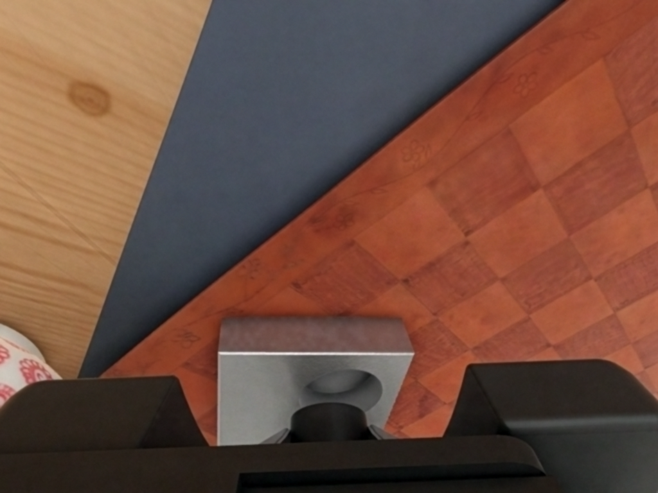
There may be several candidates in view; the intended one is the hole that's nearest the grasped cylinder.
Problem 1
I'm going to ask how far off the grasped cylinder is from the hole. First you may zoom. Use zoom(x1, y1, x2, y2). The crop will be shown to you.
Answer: zoom(240, 290, 430, 480)
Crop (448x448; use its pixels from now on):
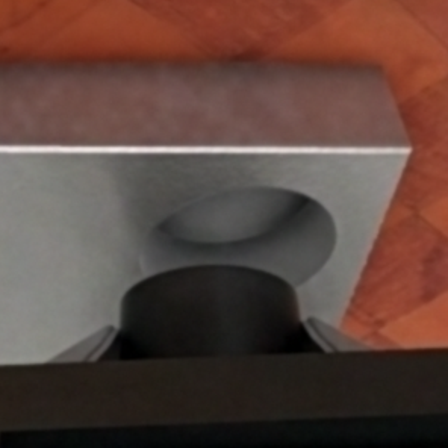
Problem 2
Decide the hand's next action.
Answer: Tilt the grasped cylinder's tail end 6 degrees right and 8 degrees toward the camera, pivoting on its leading end. Shift the grasped cylinder 6.2 mm right. Then guide it straight in.
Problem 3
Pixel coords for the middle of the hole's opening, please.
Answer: [239, 250]
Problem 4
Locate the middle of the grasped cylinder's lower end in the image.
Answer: [209, 303]
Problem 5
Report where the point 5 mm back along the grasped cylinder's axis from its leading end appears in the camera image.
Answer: [210, 335]
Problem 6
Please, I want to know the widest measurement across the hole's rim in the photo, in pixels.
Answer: 199 px
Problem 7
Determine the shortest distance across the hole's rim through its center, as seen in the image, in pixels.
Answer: 117 px
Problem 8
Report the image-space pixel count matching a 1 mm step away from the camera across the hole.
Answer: 3.5
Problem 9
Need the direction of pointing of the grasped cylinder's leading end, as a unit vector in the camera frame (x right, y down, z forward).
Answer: [-0.04, -0.70, 0.71]
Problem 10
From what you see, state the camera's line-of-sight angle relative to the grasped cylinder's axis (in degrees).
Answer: 67 degrees
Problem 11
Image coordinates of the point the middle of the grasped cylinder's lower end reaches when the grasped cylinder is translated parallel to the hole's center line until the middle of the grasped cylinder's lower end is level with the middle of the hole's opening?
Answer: [202, 255]
